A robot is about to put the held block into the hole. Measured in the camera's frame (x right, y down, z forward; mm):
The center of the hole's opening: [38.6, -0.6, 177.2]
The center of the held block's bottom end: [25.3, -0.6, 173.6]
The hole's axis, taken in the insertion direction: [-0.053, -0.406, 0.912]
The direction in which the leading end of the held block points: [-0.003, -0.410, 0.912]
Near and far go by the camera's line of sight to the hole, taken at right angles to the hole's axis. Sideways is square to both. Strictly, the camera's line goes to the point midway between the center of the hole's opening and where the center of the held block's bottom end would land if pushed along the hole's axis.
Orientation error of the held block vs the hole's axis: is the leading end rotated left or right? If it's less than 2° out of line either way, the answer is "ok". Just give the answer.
right
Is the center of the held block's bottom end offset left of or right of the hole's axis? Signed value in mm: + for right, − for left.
-11.0
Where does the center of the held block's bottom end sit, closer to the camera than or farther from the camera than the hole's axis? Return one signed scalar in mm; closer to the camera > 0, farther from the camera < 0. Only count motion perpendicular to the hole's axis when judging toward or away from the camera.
+7.9
